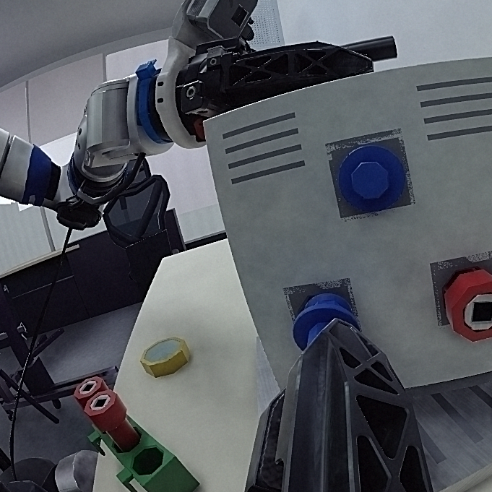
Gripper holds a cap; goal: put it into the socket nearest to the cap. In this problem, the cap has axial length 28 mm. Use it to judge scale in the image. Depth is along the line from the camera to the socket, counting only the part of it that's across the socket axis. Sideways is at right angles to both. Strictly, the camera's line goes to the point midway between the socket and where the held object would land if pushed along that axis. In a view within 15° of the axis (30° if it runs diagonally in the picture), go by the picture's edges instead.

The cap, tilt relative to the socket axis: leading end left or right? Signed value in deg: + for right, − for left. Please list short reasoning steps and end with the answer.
Leading end at (328,311)
10 mm back along its center line: (327,326)
If it were straight, that would be at (323,323)
The difference has a component of 4.1 px right
At about 2.85 px/mm, that's 4.1 / 2.85 = 1.4 mm
Its tail end leans asin(1.4 / 10) = 8° that way, so its leading end points left
Answer: -8
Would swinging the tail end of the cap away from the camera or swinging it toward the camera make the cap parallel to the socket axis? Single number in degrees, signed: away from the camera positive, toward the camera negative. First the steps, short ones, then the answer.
Leading end at (328,311)
10 mm back along its center line: (327,326)
If it were straight, that would be at (323,323)
The difference has a component of 1.5 px away from the camera
At about 2.41 px/mm, that's 1.5 / 2.41 = 0.6 mm
Its tail end leans asin(0.6 / 10) = 3° that way, so its leading end points toward the camera
Answer: -3
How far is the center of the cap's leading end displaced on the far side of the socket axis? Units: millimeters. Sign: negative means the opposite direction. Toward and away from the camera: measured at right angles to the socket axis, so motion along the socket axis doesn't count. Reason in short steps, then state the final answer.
Leading end at (328,311), socket at (324,317)
Gap along the axis ≈ 3.6 mm
Pushed straight in, it lands at (330,307)
Its miss has a component of 11.3 px toward the camera
Scale that way ≈ 2.21 px/mm
Offset = 11.3 / 2.21 = 5.1 mm
Answer: -5.1
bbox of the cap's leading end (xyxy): [306, 291, 351, 329]
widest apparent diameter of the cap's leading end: 45 px
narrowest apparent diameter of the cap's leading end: 37 px
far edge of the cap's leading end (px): (321,328)
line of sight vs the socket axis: 30°
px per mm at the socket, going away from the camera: 2.2
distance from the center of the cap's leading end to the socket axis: 5.1 mm
